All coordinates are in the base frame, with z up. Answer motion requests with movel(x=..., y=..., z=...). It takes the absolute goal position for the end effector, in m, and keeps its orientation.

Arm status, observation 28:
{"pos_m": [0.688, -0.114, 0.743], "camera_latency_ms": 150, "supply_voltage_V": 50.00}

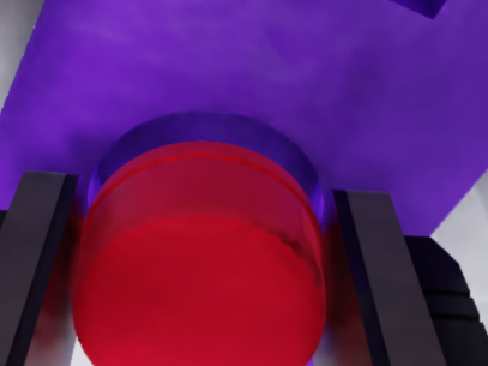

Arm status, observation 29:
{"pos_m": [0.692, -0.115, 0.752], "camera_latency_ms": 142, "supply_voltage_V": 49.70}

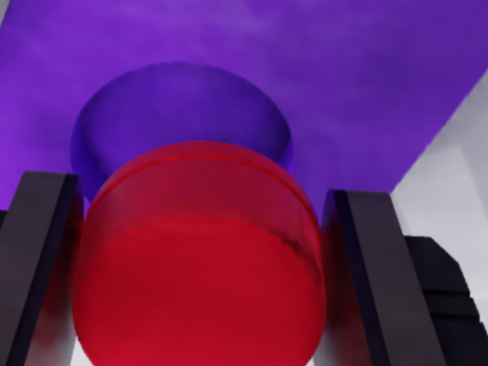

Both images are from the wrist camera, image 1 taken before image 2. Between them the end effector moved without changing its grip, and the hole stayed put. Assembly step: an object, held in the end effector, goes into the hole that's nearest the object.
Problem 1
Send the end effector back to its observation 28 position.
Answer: movel(x=0.688, y=-0.114, z=0.743)
